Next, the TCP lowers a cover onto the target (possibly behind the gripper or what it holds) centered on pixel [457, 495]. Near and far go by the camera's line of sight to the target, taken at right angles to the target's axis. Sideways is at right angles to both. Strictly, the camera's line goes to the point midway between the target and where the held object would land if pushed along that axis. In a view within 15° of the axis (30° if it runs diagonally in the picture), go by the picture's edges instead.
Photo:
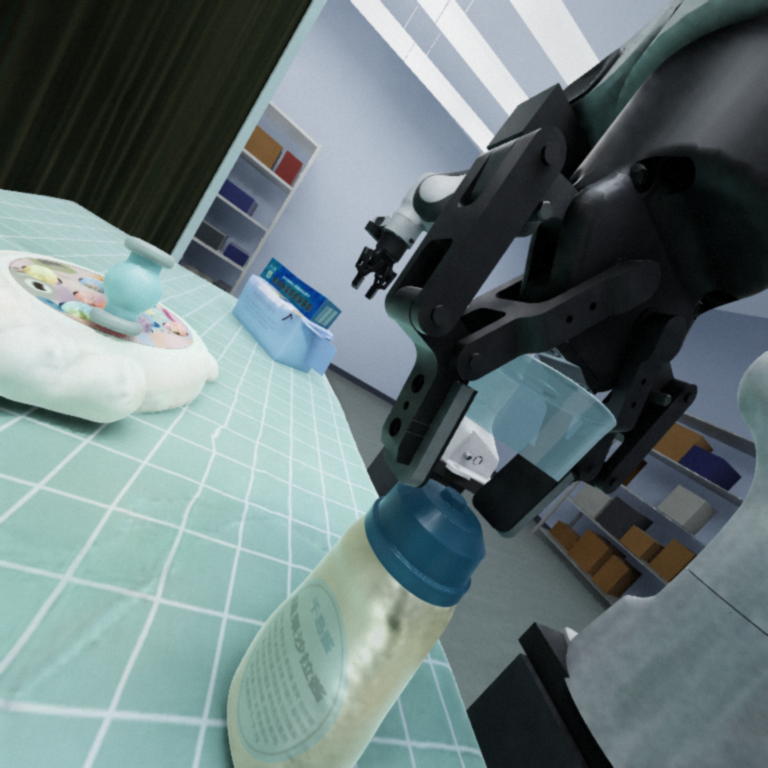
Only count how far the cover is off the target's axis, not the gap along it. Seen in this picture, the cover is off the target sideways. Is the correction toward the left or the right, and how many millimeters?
Toward the right, 1 mm
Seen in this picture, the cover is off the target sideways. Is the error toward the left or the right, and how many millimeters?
Toward the left, 1 mm
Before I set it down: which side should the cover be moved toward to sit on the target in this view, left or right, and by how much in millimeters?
Right, 1 millimeter
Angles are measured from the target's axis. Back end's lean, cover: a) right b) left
b
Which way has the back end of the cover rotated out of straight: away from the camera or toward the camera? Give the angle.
Away from the camera, 5°
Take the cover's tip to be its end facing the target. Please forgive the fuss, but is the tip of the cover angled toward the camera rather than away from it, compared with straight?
Yes
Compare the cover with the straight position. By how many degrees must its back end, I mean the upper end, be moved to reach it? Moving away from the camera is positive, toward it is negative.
-5°
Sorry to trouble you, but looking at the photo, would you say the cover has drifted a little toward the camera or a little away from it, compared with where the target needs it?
toward
